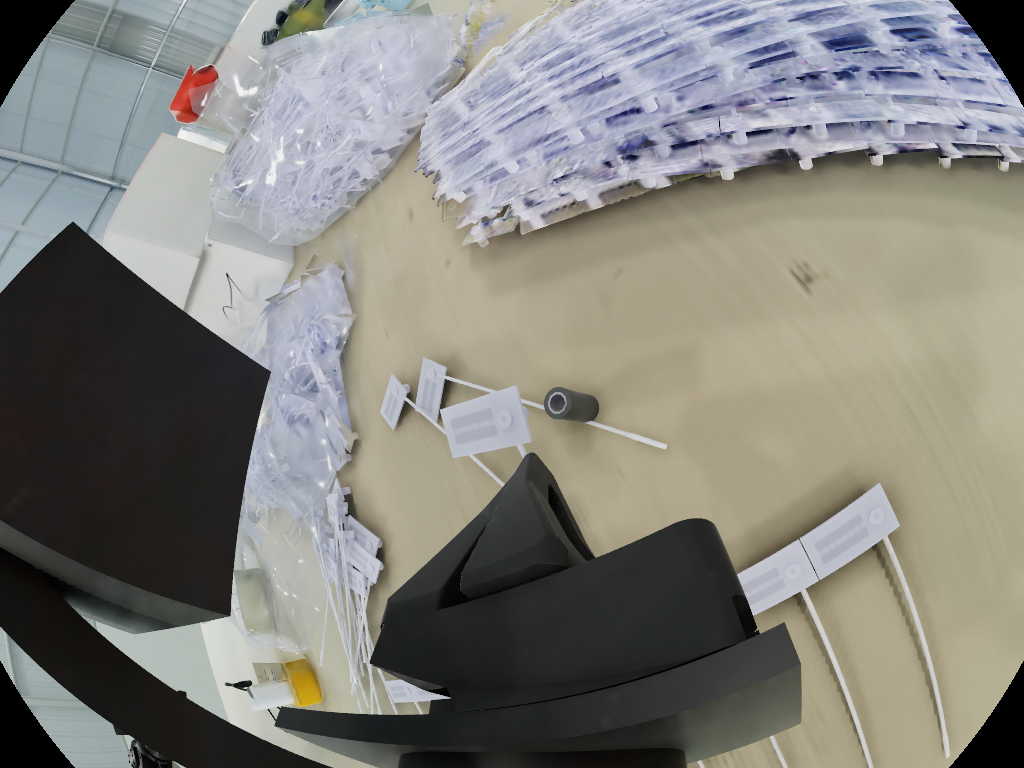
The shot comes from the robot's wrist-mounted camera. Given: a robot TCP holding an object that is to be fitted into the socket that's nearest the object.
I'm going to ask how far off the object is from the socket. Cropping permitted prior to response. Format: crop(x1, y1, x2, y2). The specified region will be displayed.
crop(470, 360, 590, 480)
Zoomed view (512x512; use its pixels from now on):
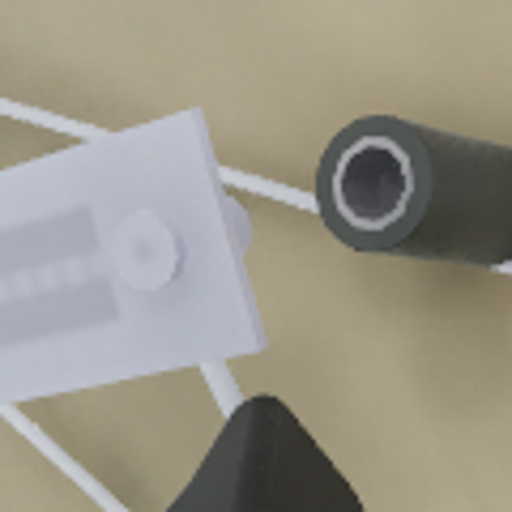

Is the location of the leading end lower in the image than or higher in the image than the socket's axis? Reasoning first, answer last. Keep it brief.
Leading end at (222,228), socket at (372,183)
Gap along the axis ≈ 29.8 mm
Pushed straight in, it lands at (395,251)
Its miss has a component of 63.8 px down in the image
Scale that way ≈ 9.76 px/mm
Offset = 63.8 / 9.76 = 6.5 mm
Answer: Lower

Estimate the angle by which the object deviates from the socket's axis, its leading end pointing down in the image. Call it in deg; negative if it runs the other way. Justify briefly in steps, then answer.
Leading end at (222,228)
10 mm back along its center line: (157,248)
If it were straight, that would be at (151,218)
The difference has a component of 27.8 px down in the image
At about 12.04 px/mm, that's 27.8 / 12.04 = 2.3 mm
Its tail end leans asin(2.3 / 10) = 13° that way, so its leading end points up in the image
Answer: -13

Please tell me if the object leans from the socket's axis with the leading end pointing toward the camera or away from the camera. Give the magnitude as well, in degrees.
Away, 5°

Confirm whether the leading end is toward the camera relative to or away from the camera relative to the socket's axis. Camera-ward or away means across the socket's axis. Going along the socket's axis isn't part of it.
Toward

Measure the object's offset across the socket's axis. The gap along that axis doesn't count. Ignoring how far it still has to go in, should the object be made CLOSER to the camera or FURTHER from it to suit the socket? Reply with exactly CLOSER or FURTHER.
FURTHER
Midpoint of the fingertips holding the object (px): (288,468)
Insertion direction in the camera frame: [0.61, 0.14, 0.78]
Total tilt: 14°
